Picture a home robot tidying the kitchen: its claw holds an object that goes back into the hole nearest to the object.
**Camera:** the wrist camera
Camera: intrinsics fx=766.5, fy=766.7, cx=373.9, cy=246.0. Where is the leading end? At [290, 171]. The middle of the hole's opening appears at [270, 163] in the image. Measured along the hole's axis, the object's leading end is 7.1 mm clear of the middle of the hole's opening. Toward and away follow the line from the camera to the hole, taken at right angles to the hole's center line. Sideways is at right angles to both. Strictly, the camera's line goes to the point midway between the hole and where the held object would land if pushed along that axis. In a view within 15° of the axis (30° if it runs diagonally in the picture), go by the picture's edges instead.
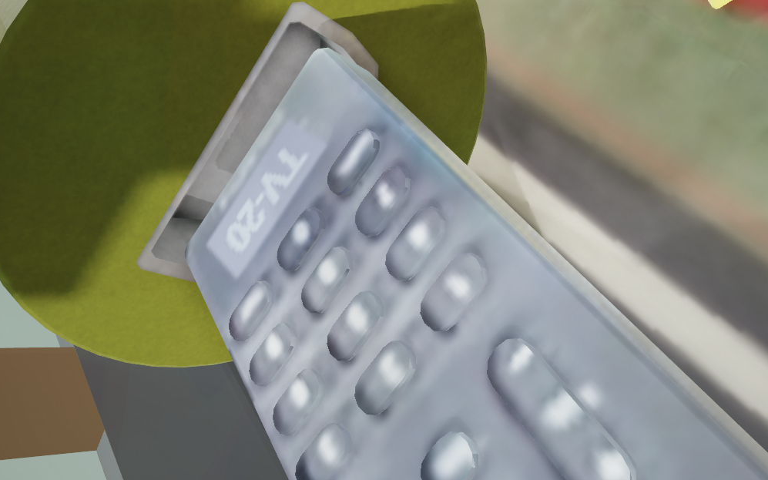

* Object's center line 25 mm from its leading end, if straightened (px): [363, 255]
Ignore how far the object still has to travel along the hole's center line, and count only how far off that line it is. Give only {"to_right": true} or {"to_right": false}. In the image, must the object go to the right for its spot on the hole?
{"to_right": false}
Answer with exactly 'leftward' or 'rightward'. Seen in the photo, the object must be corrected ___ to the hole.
leftward
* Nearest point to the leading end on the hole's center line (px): [287, 184]
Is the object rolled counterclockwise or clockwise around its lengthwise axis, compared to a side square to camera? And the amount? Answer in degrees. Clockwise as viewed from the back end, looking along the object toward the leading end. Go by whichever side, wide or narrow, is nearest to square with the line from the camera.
Counterclockwise, 26°
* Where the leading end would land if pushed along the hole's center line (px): [273, 151]
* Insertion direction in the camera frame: [-0.51, -0.56, 0.65]
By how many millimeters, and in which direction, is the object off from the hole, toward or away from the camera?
2 mm toward the camera
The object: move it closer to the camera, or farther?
Farther
